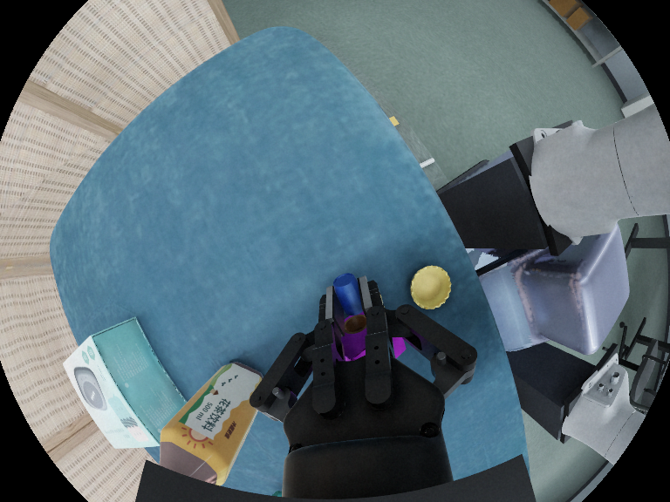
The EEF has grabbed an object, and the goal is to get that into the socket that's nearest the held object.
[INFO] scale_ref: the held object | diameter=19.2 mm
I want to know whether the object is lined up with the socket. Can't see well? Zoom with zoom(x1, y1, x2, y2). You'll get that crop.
zoom(320, 250, 420, 350)
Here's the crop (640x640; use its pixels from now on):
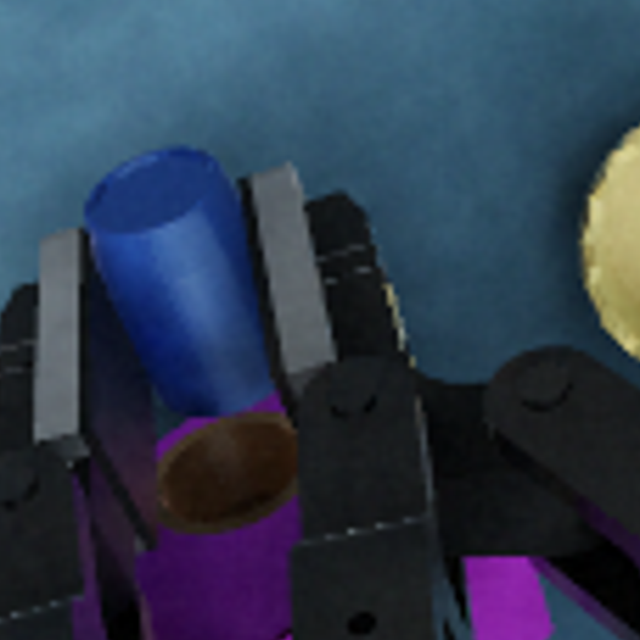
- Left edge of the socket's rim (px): (161, 499)
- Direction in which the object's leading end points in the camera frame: [0.35, 0.84, 0.42]
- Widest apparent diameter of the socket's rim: 150 px
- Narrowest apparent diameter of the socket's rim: 88 px
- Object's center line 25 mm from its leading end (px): (162, 214)

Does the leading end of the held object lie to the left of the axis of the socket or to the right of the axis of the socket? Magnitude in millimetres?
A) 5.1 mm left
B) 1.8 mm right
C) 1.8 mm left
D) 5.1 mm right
D
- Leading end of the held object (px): (227, 365)

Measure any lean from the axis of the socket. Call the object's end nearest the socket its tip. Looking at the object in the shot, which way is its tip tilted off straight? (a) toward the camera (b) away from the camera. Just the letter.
b
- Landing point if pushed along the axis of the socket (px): (273, 472)
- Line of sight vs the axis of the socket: 53°
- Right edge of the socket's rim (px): (299, 441)
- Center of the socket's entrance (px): (230, 470)
